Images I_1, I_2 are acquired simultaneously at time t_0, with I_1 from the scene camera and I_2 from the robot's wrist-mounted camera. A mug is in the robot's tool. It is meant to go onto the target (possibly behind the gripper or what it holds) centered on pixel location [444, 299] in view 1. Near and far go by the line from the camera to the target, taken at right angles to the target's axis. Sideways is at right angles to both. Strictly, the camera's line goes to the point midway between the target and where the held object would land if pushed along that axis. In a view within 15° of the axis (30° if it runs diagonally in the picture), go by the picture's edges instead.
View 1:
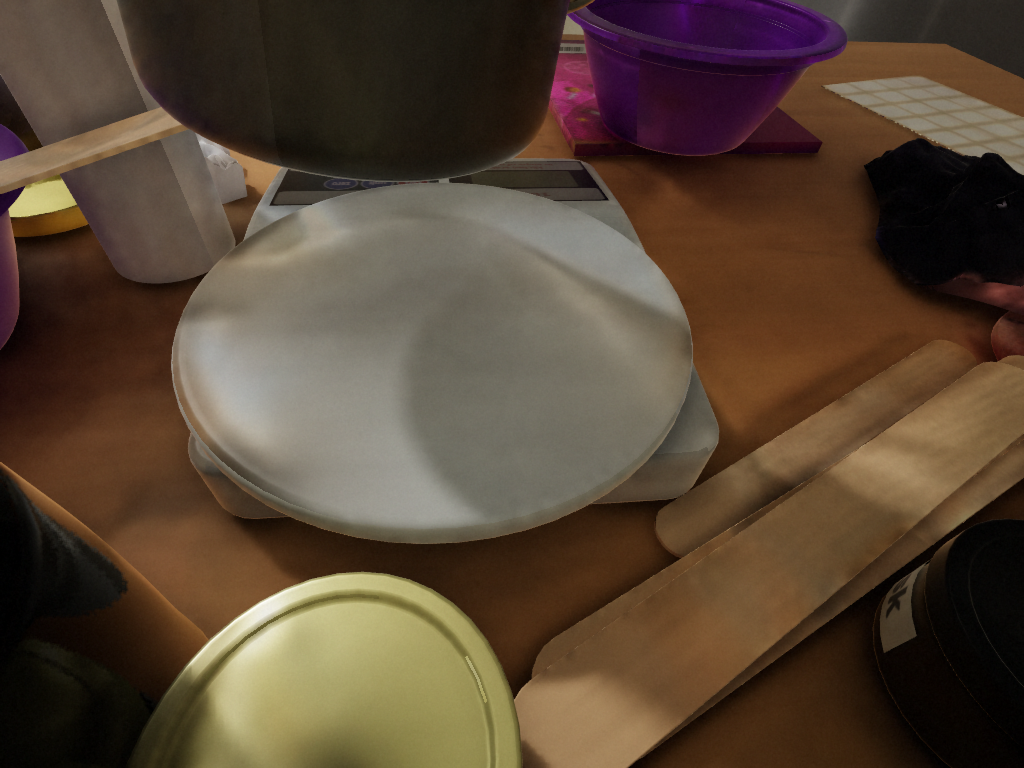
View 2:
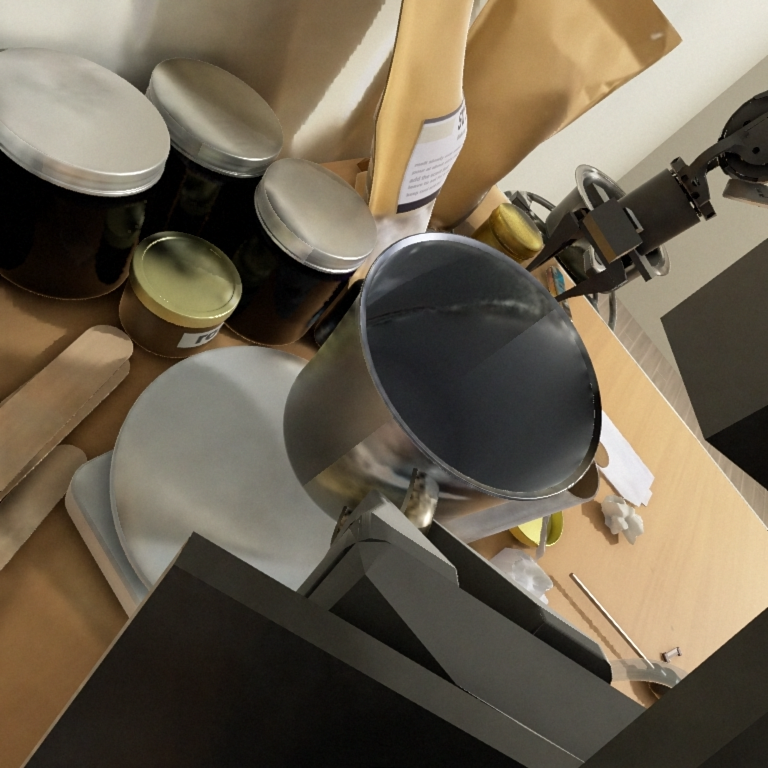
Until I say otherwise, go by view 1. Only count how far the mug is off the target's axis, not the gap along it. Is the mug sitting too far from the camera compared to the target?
Yes
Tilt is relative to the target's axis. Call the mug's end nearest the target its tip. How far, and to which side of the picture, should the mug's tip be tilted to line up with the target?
7° to the right
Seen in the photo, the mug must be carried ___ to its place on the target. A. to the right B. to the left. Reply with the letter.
A
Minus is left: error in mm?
-17 mm
